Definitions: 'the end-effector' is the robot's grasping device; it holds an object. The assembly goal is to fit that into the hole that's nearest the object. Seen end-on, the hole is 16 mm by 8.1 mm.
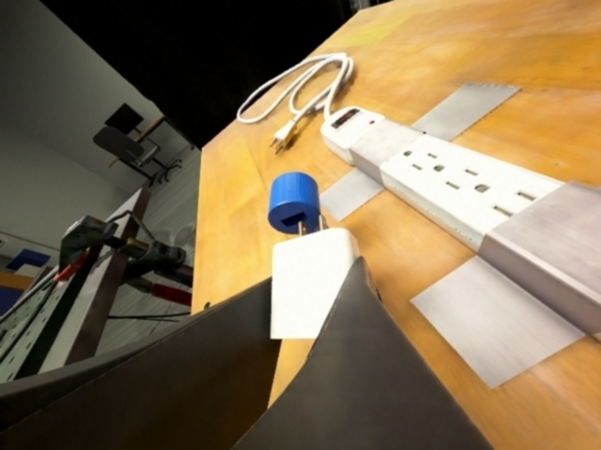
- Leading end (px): [312, 219]
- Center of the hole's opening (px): [294, 220]
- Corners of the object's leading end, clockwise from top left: [298, 220], [321, 212], [325, 217], [303, 224]
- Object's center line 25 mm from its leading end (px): [315, 261]
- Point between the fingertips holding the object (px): [318, 270]
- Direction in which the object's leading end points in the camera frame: [-0.04, -0.88, 0.48]
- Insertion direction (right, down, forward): [-0.02, -0.80, 0.60]
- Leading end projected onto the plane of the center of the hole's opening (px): [311, 214]

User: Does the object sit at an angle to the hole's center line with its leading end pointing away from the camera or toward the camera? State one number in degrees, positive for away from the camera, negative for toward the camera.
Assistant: -8

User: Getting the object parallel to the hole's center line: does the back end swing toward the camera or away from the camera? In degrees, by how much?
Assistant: 8° toward

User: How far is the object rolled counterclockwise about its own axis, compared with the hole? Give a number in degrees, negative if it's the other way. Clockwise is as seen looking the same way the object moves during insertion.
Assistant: 2

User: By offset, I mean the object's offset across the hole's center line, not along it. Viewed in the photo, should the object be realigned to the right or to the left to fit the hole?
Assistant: Left

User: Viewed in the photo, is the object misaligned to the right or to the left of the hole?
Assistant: Right

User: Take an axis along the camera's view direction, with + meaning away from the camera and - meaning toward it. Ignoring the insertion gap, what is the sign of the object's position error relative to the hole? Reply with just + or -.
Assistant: -
